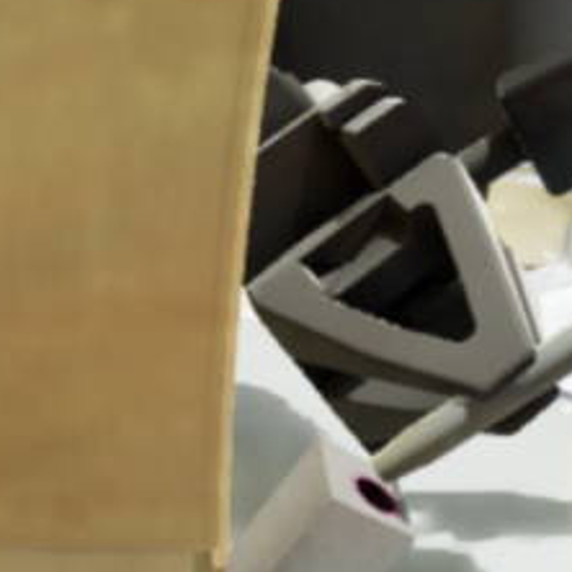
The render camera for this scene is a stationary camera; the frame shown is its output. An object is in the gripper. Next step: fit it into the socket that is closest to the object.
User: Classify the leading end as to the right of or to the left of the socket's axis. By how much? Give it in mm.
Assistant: left, 2.7 mm
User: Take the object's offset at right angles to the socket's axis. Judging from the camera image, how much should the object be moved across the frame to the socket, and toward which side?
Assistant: 2.7 mm toward the right
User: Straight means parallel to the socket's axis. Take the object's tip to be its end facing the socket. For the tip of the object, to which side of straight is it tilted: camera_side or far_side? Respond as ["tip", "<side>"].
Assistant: ["tip", "camera_side"]
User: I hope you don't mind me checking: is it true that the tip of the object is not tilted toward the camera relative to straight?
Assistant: No
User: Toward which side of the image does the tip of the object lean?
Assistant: Left
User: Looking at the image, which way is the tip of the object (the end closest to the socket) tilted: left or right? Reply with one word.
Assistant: left
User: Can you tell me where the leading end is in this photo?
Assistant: (379, 471)
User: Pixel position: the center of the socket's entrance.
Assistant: (375, 495)
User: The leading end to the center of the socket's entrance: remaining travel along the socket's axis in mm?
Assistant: 4.1 mm
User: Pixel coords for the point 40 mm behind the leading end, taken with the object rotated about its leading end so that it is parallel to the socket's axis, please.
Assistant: (499, 328)
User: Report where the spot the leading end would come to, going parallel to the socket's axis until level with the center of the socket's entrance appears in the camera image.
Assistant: (367, 484)
